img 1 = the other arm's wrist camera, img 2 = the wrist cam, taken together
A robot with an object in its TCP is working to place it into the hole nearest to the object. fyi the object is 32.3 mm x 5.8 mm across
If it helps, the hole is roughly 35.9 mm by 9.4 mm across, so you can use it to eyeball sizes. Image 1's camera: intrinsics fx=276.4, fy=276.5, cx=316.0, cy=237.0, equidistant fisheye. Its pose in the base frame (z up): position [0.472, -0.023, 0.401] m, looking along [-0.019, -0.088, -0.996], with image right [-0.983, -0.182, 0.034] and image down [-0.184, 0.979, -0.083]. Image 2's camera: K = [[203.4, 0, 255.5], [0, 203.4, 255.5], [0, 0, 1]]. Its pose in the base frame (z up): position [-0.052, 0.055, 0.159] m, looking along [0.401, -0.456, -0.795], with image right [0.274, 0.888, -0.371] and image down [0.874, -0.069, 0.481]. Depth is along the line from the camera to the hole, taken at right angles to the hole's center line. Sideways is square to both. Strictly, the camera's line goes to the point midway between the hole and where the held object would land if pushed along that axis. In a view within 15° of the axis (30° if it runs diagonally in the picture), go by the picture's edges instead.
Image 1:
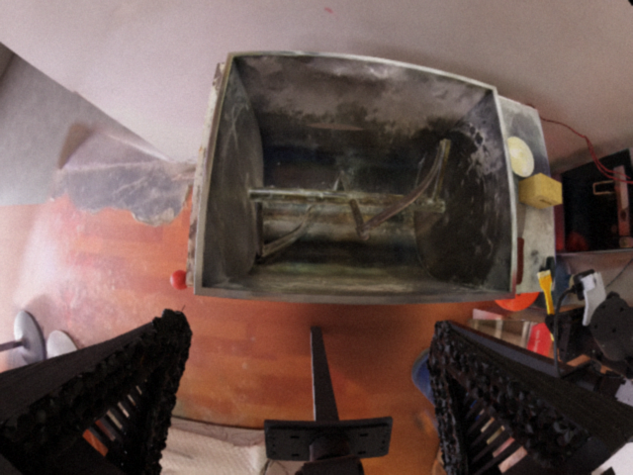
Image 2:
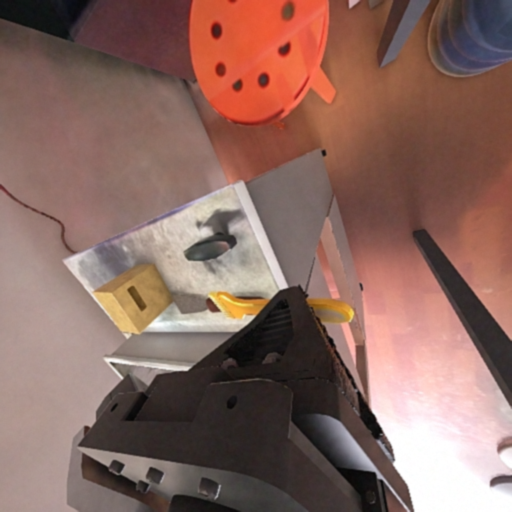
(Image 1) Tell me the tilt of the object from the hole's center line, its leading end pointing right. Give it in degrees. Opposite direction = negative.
-21
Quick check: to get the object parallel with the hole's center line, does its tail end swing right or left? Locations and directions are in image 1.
left
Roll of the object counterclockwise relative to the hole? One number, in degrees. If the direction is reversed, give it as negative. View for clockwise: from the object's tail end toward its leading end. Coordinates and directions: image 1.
6
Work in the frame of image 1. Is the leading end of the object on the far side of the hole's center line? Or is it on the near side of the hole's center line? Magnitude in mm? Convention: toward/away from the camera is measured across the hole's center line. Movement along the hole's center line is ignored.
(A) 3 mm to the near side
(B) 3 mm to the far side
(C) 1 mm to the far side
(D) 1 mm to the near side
A
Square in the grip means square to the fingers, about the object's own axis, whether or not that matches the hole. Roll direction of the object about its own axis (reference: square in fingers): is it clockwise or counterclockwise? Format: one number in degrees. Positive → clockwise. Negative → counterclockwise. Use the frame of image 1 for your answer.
1
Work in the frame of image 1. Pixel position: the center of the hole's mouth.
[546, 202]
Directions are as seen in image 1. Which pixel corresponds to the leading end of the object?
[543, 271]
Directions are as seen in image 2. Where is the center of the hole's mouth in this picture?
[137, 298]
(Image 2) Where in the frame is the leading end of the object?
[219, 304]
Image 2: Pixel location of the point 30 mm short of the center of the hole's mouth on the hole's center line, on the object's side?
[153, 299]
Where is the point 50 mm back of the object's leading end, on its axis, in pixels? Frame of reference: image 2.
[253, 306]
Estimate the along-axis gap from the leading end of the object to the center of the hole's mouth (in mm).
129 mm
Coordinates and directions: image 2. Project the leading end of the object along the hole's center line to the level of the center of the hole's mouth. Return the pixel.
[136, 300]
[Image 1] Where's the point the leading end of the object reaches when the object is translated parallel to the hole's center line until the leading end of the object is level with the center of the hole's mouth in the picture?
[546, 201]
